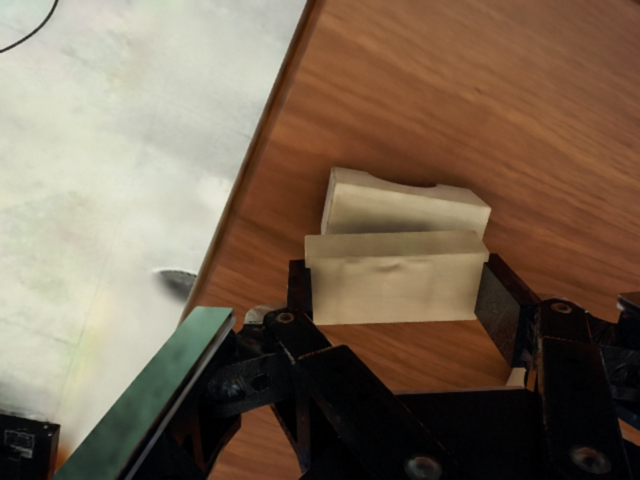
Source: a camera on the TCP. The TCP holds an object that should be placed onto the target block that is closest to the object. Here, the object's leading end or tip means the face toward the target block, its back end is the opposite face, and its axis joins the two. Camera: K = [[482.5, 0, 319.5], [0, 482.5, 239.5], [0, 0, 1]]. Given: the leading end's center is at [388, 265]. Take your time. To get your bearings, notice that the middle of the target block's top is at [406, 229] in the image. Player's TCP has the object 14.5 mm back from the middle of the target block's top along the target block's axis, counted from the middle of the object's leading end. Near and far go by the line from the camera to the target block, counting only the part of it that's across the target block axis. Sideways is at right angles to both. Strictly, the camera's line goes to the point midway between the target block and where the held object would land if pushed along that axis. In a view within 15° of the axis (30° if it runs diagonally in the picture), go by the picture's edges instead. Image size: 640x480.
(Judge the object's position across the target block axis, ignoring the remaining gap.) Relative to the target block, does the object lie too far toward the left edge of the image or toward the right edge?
It lies too far toward the left edge.
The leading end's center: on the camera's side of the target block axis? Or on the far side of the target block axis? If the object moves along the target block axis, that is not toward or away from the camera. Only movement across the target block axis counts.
far side
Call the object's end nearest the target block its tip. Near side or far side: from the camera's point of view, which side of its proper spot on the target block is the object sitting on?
Far side
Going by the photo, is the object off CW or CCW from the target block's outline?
It's off 11° CCW.
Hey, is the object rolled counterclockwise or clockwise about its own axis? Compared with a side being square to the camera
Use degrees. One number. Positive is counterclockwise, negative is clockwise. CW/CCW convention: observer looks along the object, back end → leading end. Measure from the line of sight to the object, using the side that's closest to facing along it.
-16
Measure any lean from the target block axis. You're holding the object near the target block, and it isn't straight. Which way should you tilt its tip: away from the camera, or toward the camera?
away
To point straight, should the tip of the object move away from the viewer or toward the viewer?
away
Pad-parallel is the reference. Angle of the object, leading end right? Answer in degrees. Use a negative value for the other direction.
0
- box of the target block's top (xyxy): [321, 181, 493, 274]
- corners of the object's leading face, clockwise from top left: [304, 234], [476, 229], [464, 294], [306, 299]
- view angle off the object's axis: 36°
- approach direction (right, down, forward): [-0.02, -0.36, 0.93]
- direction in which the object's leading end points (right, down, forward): [-0.03, -0.52, 0.86]
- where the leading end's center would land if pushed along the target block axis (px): [382, 250]
